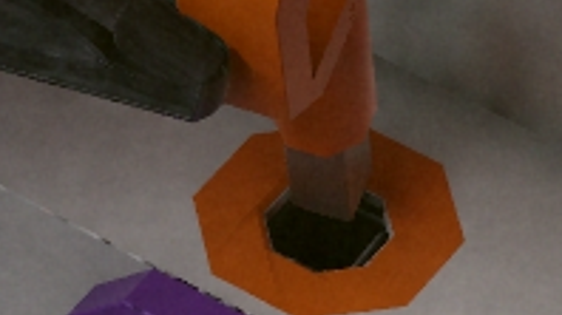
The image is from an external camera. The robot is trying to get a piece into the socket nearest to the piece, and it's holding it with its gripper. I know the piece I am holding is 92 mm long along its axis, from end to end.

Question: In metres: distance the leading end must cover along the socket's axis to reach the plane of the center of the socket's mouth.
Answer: 0.002 m
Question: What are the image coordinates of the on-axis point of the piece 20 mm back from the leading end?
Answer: [324, 119]
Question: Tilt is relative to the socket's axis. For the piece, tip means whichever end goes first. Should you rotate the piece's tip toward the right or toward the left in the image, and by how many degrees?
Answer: Toward the left, 4°
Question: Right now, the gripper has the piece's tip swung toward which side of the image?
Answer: Right
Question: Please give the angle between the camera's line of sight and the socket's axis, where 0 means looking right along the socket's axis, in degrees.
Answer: 43
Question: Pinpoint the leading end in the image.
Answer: [333, 196]
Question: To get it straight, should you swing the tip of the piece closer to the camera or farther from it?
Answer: closer
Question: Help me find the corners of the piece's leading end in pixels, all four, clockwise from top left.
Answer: [317, 166], [368, 181], [349, 227], [298, 212]
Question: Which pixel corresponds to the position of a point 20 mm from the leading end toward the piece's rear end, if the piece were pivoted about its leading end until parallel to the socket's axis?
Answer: [337, 84]
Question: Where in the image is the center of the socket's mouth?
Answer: [328, 219]
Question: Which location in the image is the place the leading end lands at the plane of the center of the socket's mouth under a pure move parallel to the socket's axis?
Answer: [333, 210]
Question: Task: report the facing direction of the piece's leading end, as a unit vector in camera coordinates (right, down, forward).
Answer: [0.04, 0.44, 0.90]
